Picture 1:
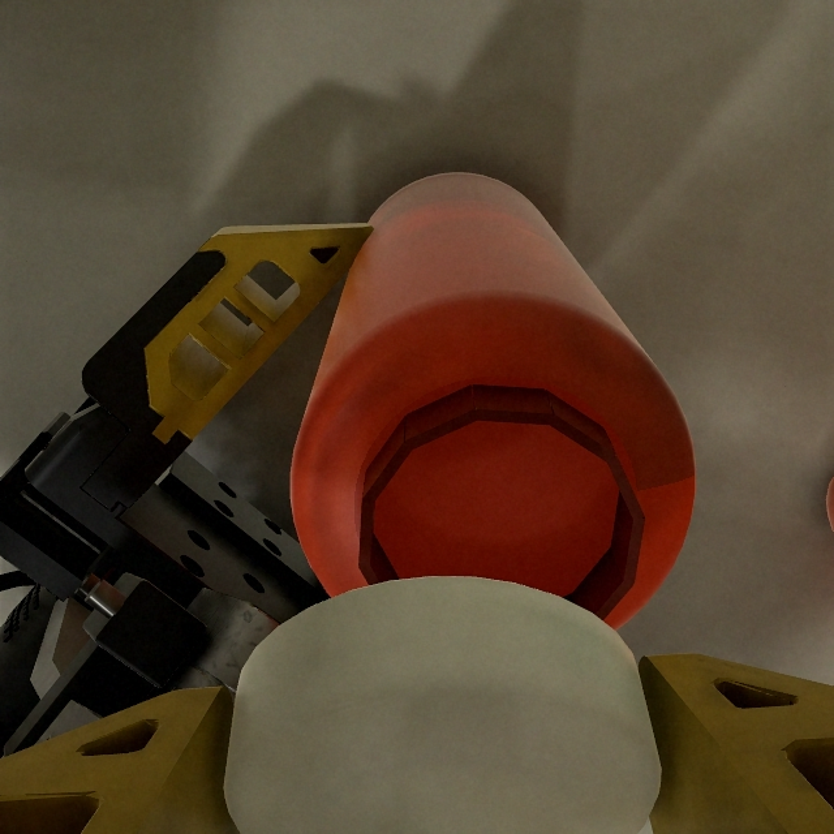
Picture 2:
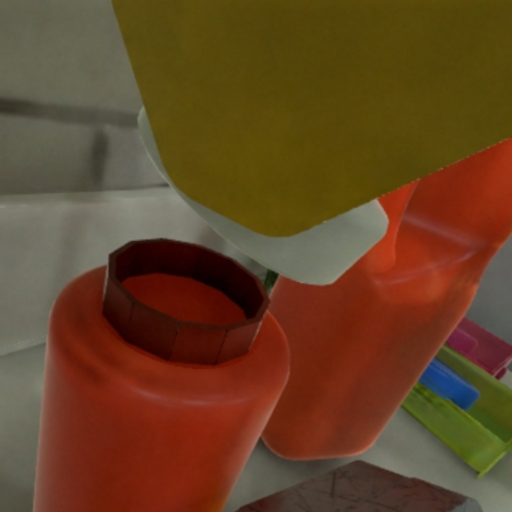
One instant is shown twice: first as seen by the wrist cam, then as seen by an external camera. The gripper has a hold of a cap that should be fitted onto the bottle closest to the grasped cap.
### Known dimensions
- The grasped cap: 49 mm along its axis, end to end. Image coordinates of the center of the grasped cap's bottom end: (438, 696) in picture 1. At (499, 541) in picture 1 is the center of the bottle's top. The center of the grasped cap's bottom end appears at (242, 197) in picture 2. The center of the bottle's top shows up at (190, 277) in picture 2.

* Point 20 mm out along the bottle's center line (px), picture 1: (514, 634)
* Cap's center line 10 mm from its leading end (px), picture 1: (442, 789)
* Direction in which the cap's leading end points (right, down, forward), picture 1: [-0.02, -0.66, 0.75]
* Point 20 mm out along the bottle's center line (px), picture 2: (216, 184)
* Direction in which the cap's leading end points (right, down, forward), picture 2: [-0.58, 0.63, 0.51]
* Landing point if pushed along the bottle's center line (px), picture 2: (207, 305)
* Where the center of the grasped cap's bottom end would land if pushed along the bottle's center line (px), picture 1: (436, 586)
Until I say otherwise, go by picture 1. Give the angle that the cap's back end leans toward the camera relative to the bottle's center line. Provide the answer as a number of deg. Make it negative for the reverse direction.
-21
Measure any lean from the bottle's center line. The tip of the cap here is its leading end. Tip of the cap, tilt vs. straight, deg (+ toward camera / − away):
21°
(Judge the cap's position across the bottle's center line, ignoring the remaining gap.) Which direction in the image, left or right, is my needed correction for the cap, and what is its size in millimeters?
Right, 8.1 mm
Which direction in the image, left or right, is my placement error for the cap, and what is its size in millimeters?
Left, 8.1 mm
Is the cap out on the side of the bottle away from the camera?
Yes
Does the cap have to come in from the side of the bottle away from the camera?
Yes
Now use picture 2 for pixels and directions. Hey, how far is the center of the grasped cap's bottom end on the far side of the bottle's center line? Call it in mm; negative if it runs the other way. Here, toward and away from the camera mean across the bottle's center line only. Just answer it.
-8.5
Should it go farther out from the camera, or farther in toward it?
Farther out from the camera, 8.5 mm.
